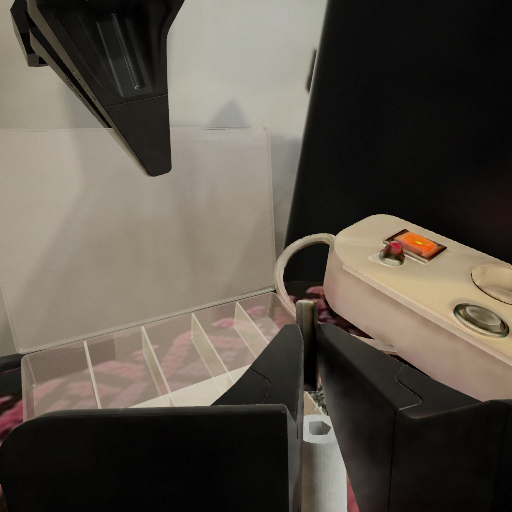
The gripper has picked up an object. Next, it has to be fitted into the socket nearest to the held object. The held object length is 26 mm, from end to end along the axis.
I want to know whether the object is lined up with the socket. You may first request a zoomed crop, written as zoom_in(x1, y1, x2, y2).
zoom_in(210, 270, 400, 460)
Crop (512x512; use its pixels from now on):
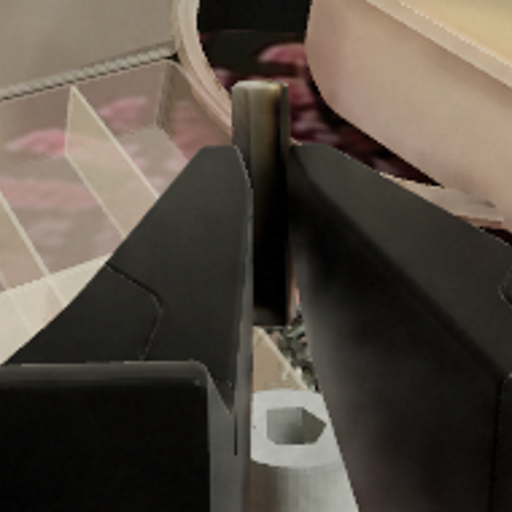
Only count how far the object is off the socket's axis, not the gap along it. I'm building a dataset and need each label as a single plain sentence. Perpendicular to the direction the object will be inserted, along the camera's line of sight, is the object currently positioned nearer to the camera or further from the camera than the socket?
It is positioned further from the camera.
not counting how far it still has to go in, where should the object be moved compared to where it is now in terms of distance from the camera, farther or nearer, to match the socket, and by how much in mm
nearer, 1.6 mm
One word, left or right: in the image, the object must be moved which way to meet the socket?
right
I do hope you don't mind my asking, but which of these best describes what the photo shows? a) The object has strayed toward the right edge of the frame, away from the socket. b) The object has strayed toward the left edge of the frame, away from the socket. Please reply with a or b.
b
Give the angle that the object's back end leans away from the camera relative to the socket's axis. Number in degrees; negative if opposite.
4.8
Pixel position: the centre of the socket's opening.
(290, 425)
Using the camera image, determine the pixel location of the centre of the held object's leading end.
(267, 319)
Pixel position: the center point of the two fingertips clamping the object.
(254, 192)
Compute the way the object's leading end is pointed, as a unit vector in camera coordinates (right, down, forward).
[0.04, 1.00, 0.00]
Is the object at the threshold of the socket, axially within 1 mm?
no
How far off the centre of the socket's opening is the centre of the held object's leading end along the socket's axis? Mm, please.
11.2 mm
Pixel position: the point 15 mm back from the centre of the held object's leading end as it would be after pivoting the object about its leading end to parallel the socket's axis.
(263, 186)
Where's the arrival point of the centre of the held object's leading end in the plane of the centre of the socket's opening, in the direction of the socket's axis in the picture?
(271, 417)
